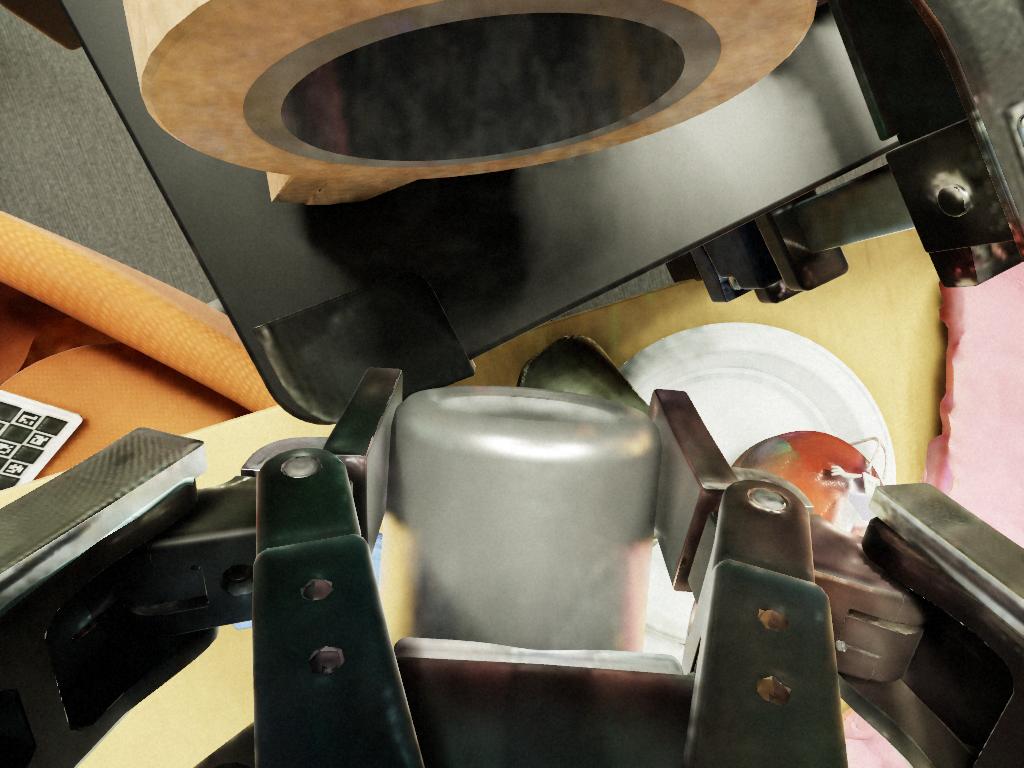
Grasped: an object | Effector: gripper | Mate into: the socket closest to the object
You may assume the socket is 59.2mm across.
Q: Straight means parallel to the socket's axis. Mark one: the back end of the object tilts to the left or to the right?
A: left
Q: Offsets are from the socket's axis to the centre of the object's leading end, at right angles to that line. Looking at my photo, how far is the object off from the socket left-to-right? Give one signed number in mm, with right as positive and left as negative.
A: +0.7 mm
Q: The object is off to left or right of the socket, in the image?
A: Right
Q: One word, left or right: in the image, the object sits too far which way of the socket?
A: right
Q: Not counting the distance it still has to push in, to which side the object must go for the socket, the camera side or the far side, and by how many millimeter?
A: To the camera side, 23.4 mm.
